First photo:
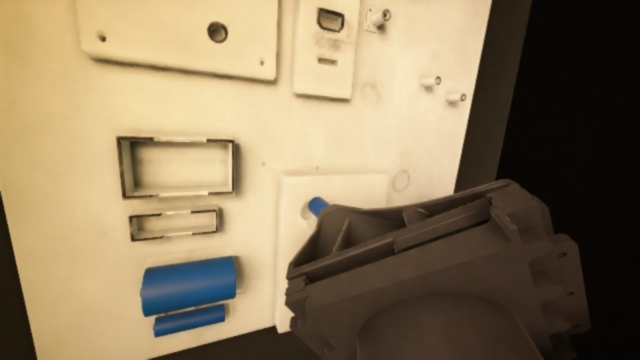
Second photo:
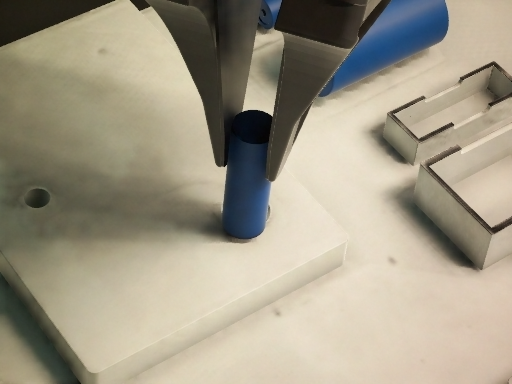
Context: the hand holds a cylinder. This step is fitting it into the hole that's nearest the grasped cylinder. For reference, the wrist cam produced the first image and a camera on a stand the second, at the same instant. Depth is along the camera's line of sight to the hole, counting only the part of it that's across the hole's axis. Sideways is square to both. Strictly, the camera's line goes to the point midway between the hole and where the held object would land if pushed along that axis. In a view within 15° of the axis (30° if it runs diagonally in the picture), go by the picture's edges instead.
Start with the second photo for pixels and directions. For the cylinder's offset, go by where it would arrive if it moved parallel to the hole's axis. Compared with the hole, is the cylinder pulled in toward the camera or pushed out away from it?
Pulled in

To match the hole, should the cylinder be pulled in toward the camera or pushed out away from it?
Pushed out
